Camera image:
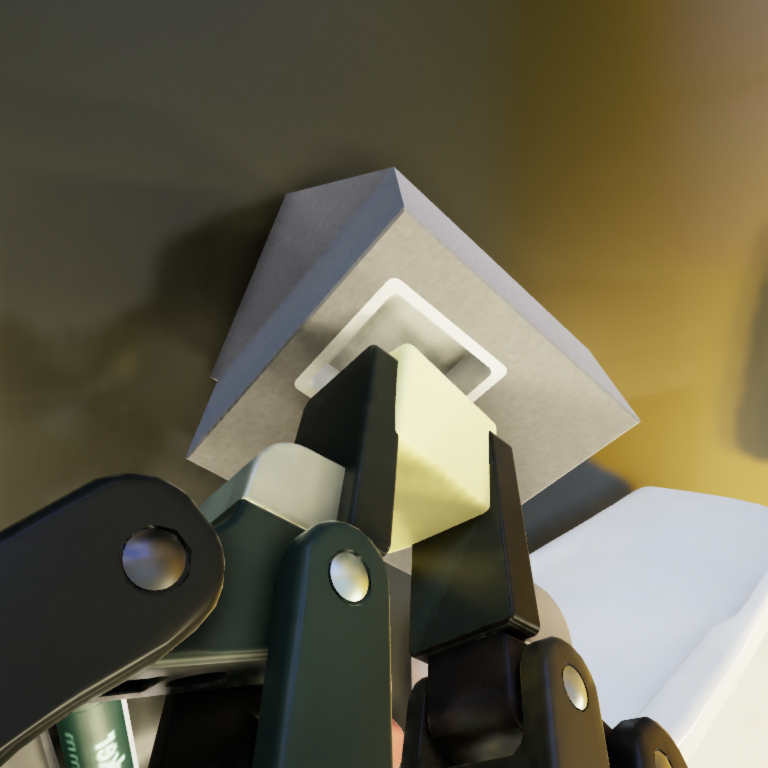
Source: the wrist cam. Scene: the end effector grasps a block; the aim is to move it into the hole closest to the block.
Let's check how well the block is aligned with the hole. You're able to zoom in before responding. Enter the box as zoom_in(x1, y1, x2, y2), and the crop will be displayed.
zoom_in(220, 280, 590, 650)
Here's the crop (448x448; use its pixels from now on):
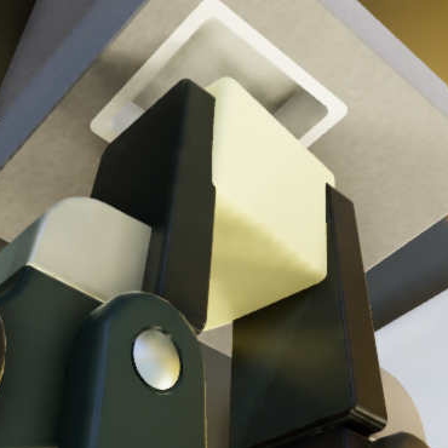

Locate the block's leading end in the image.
(221, 159)

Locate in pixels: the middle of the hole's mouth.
(218, 118)

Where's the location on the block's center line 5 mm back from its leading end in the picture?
(218, 181)

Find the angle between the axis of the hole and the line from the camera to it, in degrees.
34°

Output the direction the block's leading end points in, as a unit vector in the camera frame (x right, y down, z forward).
[0.13, -0.70, 0.70]

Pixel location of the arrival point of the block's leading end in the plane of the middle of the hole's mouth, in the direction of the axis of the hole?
(218, 132)

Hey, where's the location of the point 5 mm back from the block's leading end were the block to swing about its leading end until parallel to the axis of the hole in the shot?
(223, 178)

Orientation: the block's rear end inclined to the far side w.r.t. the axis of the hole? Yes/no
Yes

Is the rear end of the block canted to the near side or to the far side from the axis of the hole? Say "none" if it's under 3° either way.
Far side

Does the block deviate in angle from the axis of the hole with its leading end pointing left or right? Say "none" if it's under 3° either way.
Right

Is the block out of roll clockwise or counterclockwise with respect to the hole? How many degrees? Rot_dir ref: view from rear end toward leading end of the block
Clockwise, 6°

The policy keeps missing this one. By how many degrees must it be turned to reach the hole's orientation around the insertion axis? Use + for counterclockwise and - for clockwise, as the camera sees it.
6°

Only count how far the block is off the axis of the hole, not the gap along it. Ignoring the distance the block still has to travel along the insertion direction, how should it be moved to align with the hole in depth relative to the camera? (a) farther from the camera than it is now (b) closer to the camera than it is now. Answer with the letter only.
b

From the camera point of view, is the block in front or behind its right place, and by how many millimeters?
Behind, 2.9 mm

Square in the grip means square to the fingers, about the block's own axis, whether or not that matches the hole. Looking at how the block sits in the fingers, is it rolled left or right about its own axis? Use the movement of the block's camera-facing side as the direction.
Right
